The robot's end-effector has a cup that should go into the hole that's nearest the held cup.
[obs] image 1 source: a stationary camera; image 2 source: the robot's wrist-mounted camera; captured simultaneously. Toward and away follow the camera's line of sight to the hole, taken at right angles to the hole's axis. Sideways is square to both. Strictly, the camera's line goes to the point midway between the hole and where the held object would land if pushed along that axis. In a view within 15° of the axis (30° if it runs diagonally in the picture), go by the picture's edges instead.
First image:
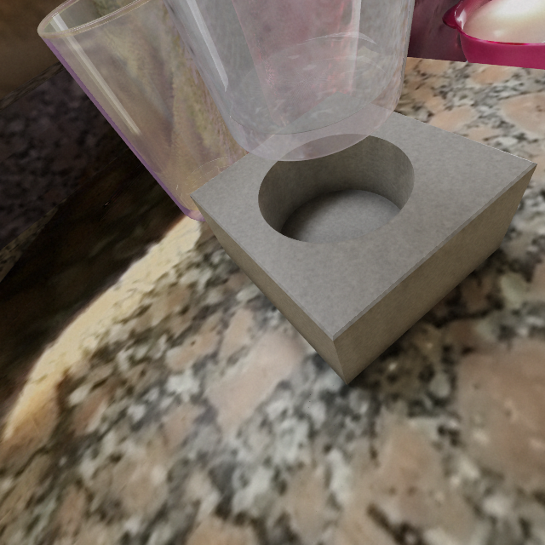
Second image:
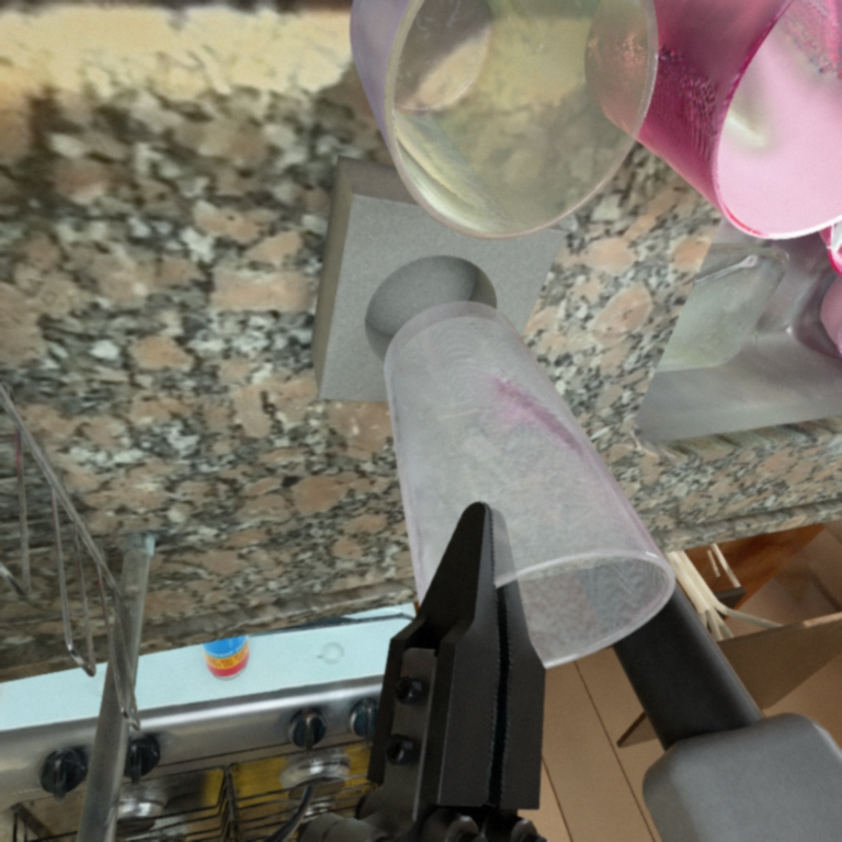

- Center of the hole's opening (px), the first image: (331, 182)
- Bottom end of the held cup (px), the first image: (311, 105)
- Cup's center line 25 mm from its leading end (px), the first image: (295, 17)
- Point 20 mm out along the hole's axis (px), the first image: (324, 138)
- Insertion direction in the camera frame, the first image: [0.27, 0.55, 0.79]
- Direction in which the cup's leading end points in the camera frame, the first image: [0.26, 0.50, 0.82]
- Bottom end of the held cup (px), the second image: (450, 357)
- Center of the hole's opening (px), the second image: (432, 319)
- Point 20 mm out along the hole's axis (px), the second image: (443, 344)
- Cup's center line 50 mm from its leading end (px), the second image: (484, 447)
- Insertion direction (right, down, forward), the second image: [-0.23, -0.66, 0.71]
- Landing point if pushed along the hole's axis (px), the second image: (430, 315)
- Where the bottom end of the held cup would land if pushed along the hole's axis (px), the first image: (325, 181)
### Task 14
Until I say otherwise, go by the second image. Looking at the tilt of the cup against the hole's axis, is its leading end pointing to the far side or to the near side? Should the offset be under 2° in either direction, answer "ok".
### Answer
ok
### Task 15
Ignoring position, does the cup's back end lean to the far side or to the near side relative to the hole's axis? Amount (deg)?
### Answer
Far side, 1°
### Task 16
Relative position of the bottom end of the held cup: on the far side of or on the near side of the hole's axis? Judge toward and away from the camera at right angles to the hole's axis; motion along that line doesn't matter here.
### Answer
Near side
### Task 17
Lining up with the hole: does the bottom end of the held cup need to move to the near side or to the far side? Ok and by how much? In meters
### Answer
Far side, 0.003 m
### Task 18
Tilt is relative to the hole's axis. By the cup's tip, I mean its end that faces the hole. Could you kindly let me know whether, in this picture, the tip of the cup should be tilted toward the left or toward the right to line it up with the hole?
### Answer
The tip should be tilted toward the left.
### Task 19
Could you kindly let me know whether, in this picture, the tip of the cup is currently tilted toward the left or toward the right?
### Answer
The tip is tilted toward the right.
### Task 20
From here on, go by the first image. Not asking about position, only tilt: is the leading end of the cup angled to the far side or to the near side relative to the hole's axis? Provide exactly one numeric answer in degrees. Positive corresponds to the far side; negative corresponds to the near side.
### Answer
+3
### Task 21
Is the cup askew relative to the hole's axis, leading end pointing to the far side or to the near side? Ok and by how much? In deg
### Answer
Far side, 3°
